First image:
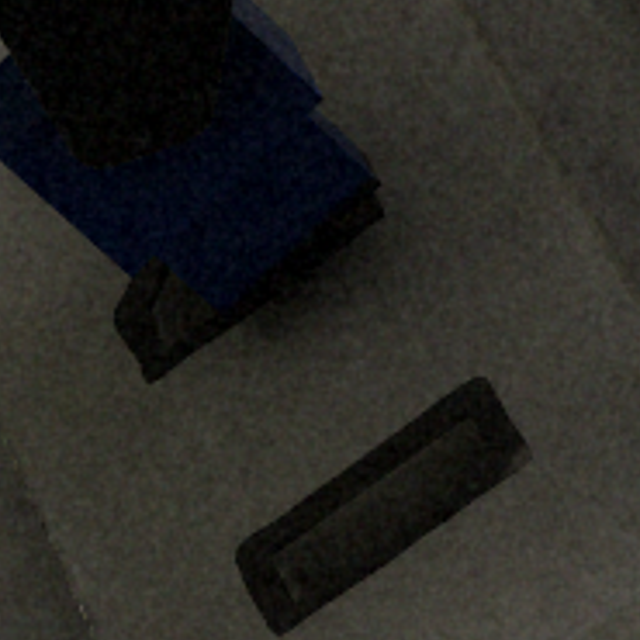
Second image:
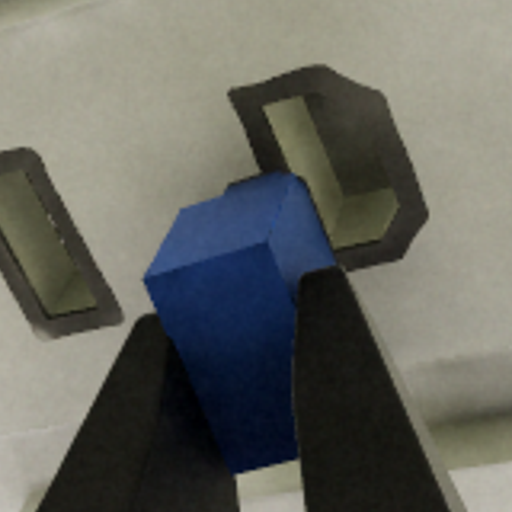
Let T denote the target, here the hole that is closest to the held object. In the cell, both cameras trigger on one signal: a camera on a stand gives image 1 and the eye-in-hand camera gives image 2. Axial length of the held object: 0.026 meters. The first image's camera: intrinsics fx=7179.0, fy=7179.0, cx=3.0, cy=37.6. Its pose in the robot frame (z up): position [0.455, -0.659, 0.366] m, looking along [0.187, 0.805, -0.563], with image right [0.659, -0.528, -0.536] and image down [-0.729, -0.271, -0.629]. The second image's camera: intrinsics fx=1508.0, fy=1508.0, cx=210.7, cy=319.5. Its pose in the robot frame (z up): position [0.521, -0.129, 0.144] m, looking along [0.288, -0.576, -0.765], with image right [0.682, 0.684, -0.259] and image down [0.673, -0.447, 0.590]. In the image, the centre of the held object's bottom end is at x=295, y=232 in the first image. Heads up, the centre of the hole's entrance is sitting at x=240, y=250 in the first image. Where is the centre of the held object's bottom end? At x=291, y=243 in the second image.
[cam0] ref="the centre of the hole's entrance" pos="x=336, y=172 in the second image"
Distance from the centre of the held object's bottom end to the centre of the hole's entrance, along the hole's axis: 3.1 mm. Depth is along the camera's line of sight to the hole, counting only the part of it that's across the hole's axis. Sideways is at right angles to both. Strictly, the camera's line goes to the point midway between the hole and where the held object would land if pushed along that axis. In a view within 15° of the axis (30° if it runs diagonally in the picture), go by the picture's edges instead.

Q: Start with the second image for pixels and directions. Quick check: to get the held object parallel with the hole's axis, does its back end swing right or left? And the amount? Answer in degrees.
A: left, 1°
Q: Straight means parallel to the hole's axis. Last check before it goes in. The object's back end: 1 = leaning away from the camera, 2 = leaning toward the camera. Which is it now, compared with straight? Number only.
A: 2
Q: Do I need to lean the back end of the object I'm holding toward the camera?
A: No.
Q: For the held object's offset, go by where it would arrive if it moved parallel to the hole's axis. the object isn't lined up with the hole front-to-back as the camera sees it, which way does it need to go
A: forward, toward the camera
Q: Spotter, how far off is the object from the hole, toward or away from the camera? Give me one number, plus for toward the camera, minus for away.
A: -8.1 mm
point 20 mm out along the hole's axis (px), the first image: x=110, y=97
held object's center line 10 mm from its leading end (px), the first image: x=213, y=158
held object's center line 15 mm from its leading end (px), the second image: x=268, y=307
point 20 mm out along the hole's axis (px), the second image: x=294, y=284
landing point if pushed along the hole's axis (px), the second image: x=298, y=227
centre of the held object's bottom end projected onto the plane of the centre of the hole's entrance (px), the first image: x=314, y=256
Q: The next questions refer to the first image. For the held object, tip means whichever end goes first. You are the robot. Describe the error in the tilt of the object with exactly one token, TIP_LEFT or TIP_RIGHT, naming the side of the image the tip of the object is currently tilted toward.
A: TIP_RIGHT
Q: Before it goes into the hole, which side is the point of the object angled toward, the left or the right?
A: It's angled toward the right.
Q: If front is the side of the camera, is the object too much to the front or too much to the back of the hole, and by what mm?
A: Too much to the front, 7.0 mm.
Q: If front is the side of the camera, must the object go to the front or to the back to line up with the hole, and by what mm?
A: To the back, 7.0 mm.
